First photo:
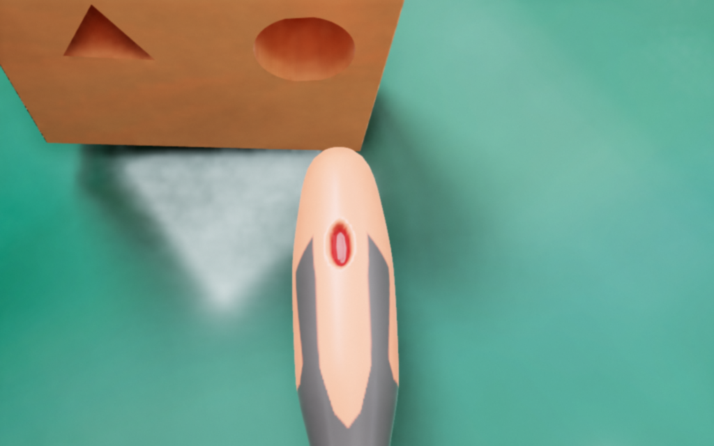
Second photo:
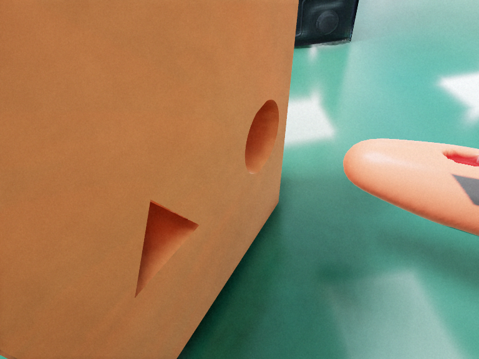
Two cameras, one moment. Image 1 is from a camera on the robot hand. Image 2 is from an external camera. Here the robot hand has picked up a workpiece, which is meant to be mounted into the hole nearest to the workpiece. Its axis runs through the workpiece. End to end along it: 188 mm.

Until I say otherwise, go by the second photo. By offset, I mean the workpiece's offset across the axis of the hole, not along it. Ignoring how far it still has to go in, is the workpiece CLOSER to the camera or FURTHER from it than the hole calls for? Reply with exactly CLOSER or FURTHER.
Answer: FURTHER
